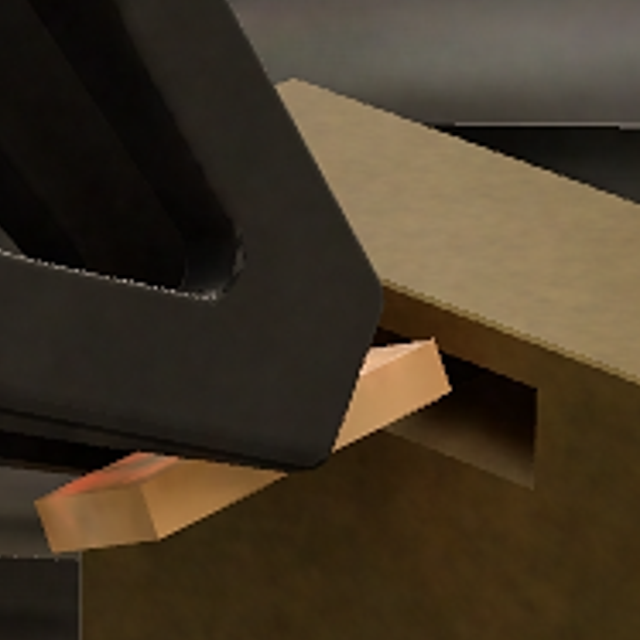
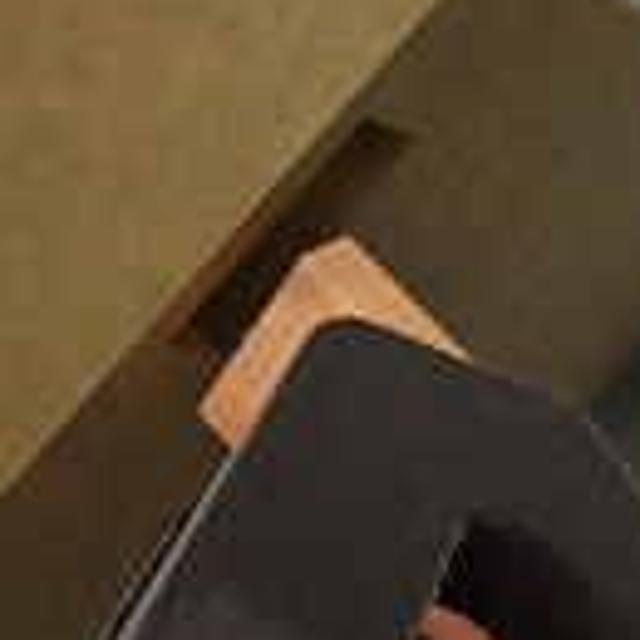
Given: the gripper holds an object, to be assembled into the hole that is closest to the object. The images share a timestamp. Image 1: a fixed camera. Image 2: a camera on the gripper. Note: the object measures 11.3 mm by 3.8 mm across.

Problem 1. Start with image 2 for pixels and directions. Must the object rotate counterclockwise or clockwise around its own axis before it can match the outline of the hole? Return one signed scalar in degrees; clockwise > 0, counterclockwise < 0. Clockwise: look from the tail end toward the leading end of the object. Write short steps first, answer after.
Across its leading end, its midline runs from [219, 400] to [326, 245]
Matched to the hole, that would run from [196, 406] to [347, 241]
So it's rolled about 24° counterclockwise
Final answer: +24
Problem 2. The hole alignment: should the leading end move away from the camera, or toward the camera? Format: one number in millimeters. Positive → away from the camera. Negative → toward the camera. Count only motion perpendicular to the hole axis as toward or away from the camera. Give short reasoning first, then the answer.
Image 2: leading end at [271, 324], hole at [292, 240]
Image 1: leading end at [388, 373], hole at [452, 406]
Let g be the gap along the axis, d the offset away from image 2's camera, and s the offset to the right in image 2
s ≈ -3.7 mm
In image 2 it looks 2.2 mm out along the axis: 0.94 g + 0.34 d = 2.2
In image 1 it looks -3.9 mm across the axis (down is positive): 0.7 d + 0.71 s = -3.9
Solving: g = 3.0 mm, d = -1.8 mm
Final answer: +1.8
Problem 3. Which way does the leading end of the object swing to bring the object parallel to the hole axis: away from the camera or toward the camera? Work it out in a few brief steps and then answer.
Leading end at [271, 324]
10 mm back along its center line: [410, 464]
If it were straight, that would be at [408, 462]
The difference has a component of 3.4 px away from the camera
At about 5.68 px/mm, that's 3.4 / 5.68 = 0.6 mm
Its tail end leans asin(0.6 / 10) = 3° that way, so its leading end points toward the camera
Final answer: away
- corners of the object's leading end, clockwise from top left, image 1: [325, 356], [433, 339], [451, 391], [343, 406]
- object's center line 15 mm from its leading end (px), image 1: [236, 450]
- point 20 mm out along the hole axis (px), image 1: [252, 495]
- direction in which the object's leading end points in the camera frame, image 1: [0.72, -0.34, 0.61]
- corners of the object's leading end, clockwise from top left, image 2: [304, 254], [347, 236], [240, 390], [197, 411]
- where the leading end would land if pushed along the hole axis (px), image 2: [232, 284]
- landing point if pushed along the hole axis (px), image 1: [417, 360]
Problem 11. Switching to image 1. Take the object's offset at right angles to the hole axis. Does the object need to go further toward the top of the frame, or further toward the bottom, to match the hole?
Further toward the bottom
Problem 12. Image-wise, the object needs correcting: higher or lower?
Lower
